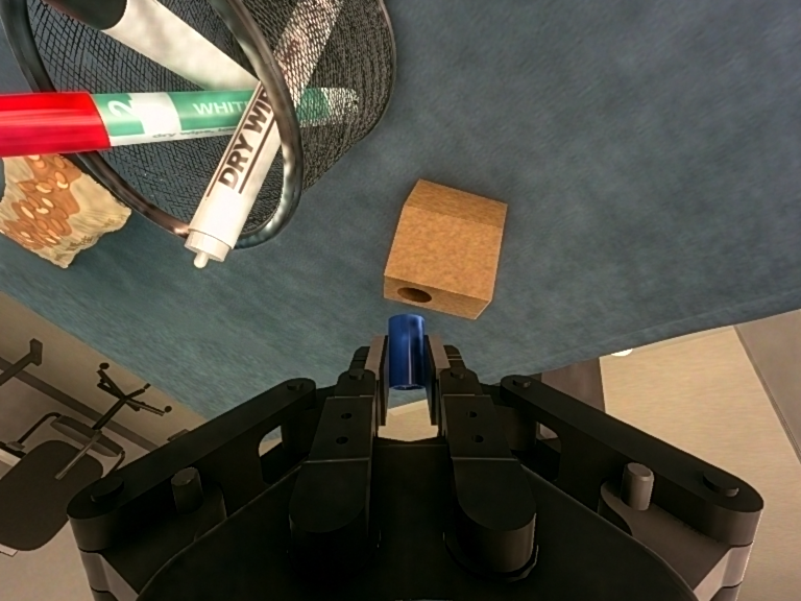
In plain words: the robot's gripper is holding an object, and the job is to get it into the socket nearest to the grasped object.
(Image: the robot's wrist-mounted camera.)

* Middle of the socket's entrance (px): (414, 295)
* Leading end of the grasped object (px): (405, 319)
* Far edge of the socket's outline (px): (412, 301)
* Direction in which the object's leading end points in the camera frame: [-0.02, -0.93, 0.36]
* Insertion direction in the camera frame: [0.24, -0.91, 0.34]
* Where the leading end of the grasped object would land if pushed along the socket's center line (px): (413, 287)
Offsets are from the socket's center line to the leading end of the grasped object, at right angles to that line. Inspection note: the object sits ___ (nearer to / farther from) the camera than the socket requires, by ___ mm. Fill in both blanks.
Nearer to, 9.1 mm
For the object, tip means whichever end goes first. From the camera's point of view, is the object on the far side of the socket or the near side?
The near side
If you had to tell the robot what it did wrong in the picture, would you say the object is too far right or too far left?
I'd say it's too far left.
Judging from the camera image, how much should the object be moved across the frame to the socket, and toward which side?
1.1 mm toward the right
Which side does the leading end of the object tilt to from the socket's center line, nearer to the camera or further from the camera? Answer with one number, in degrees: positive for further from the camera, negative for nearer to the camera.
2
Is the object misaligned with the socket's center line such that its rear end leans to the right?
Yes
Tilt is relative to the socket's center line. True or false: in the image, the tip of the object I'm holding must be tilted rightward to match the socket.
True
